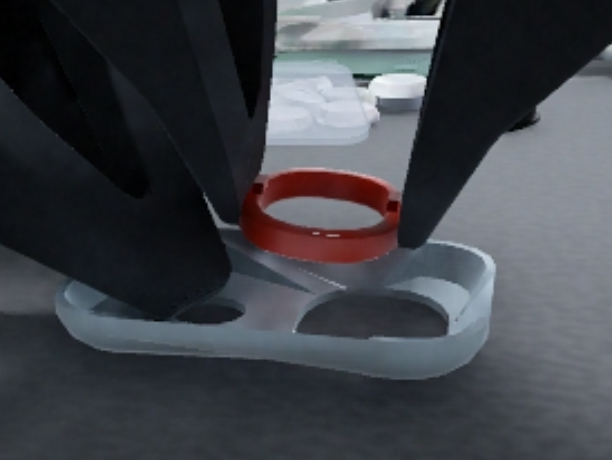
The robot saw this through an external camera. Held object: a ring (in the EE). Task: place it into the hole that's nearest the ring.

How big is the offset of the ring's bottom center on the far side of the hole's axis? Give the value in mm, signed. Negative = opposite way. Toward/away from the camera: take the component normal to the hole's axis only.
14.2
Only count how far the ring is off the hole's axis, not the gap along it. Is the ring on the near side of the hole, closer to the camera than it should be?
No
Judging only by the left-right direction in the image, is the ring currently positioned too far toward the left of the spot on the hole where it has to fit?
No
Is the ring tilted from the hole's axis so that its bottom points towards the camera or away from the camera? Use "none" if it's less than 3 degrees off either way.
none
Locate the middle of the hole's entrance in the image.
(274, 279)
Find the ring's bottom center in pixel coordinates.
(321, 226)
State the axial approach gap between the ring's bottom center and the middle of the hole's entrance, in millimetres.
2.5
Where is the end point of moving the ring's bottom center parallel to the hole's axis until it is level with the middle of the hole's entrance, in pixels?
(320, 243)
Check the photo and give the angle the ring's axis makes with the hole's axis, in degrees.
5
